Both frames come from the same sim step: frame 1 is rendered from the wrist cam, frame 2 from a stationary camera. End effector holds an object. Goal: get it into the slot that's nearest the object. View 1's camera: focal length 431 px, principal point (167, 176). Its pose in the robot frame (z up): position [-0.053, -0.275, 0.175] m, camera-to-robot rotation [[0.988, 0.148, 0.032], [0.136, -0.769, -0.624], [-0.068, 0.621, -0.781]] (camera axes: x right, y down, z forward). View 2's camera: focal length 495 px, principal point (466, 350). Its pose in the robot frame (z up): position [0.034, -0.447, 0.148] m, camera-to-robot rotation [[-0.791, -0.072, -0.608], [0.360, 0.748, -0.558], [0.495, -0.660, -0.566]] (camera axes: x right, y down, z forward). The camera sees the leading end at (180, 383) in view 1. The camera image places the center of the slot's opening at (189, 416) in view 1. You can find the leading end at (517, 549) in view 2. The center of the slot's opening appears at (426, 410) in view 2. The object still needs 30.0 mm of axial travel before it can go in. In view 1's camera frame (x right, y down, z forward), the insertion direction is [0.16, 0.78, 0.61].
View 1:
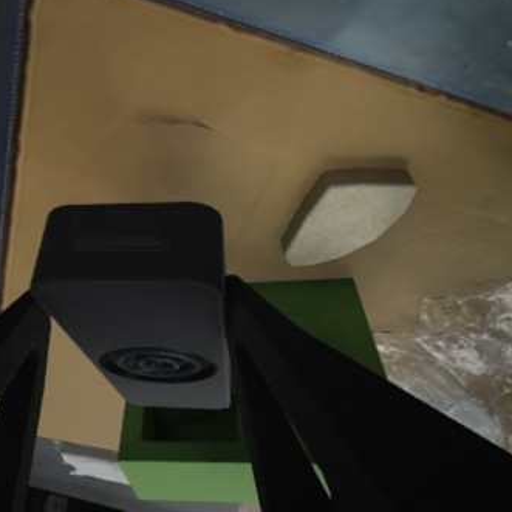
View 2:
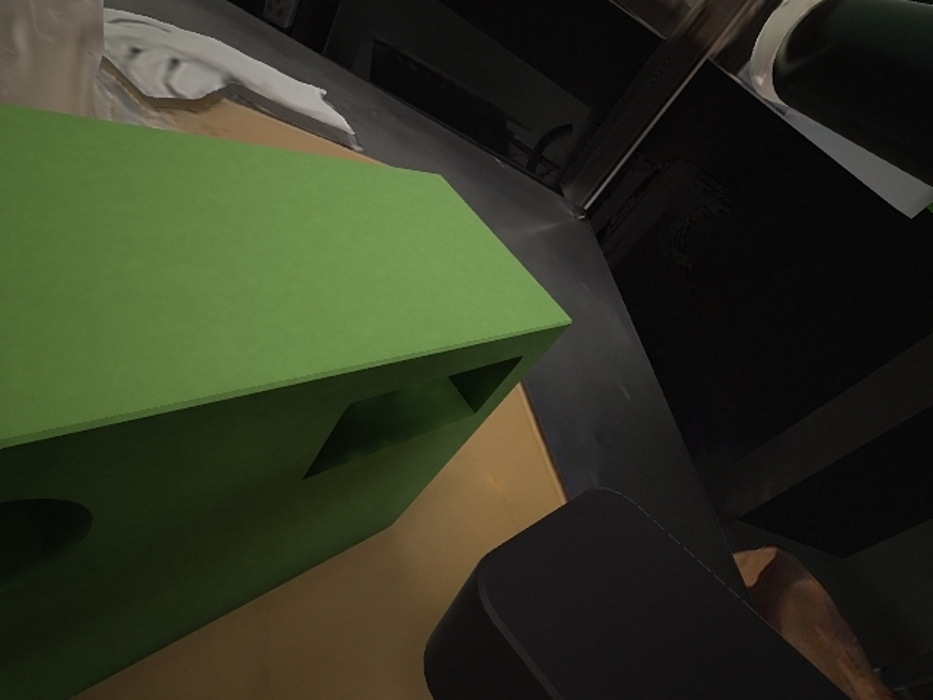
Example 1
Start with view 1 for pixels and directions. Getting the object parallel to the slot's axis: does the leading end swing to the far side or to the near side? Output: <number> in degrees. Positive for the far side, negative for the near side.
-14
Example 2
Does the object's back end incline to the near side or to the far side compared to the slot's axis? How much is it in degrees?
near side, 14°
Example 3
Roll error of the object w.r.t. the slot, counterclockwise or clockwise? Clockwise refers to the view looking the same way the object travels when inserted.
clockwise
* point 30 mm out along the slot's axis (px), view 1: (180, 386)
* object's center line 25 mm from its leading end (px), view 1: (173, 368)
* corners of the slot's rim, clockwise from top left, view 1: (144, 394), (235, 393), (238, 442), (140, 441)
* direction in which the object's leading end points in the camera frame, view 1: [0.13, 0.61, 0.78]
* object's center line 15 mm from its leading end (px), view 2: (583, 622)
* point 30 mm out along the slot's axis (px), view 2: (521, 546)
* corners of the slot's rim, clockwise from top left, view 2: (347, 403), (526, 354), (475, 413), (302, 479)
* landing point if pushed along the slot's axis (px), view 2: (424, 414)
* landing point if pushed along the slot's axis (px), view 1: (188, 413)
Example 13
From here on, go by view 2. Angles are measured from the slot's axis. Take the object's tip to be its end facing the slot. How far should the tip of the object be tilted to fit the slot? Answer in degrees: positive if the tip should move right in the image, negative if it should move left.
+8°
